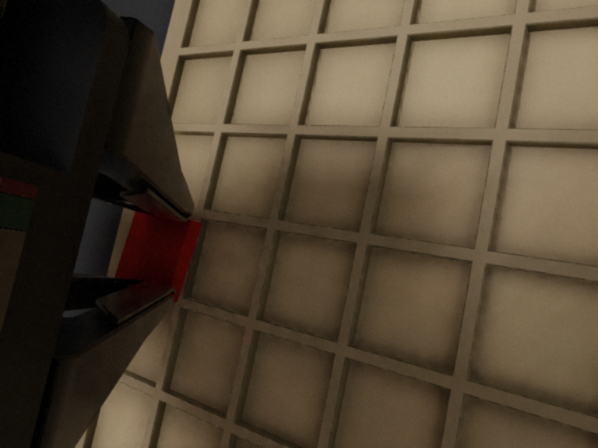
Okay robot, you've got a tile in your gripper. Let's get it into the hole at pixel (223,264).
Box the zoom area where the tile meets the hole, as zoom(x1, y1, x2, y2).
zoom(70, 150, 310, 390)
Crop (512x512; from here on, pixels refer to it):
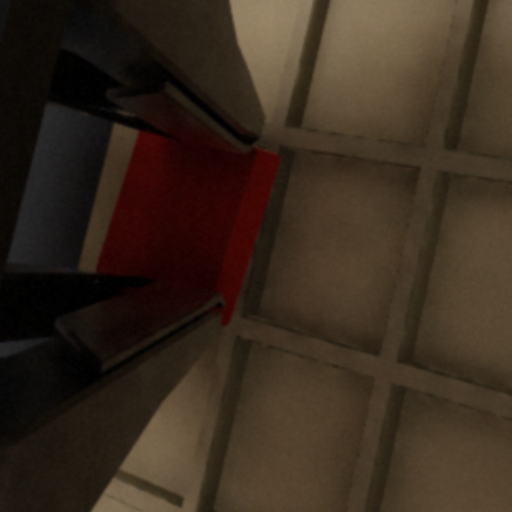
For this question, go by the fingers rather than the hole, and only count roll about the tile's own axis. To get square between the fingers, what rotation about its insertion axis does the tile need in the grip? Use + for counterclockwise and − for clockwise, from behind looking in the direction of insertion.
6°
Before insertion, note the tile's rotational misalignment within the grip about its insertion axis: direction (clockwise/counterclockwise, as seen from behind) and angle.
Clockwise, 6°
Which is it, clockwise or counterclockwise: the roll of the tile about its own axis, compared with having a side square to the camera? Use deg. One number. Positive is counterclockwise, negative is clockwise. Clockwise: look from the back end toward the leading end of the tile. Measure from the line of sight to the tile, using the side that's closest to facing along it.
-8
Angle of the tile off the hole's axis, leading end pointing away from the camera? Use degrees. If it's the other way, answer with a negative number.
-1
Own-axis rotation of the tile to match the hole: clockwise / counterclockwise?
counterclockwise
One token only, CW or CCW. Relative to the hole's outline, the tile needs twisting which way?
CCW
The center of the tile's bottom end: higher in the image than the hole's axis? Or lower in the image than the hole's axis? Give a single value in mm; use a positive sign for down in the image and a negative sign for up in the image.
0
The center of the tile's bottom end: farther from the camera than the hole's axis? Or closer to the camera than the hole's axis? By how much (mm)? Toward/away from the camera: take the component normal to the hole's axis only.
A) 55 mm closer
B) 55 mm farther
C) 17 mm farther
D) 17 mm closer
C
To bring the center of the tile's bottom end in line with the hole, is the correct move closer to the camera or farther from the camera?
closer
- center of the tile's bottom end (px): (198, 218)
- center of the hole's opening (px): (327, 244)
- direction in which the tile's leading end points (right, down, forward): [0.51, 0.18, 0.84]
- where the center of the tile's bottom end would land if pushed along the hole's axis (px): (245, 226)
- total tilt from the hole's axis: 1°
